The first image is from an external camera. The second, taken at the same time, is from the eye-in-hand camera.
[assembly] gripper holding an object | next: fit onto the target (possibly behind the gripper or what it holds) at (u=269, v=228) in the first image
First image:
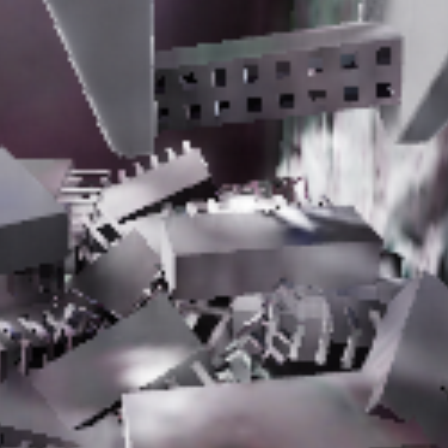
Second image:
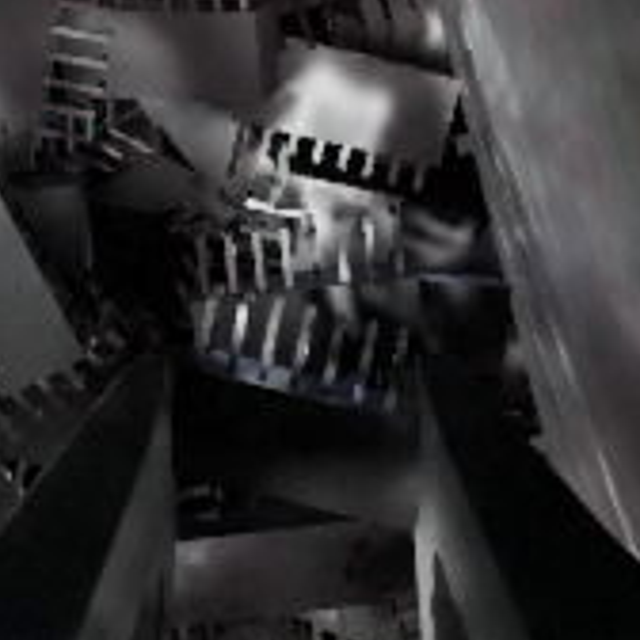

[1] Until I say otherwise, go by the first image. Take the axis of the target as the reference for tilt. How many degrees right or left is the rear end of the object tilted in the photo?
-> 9.1° left.
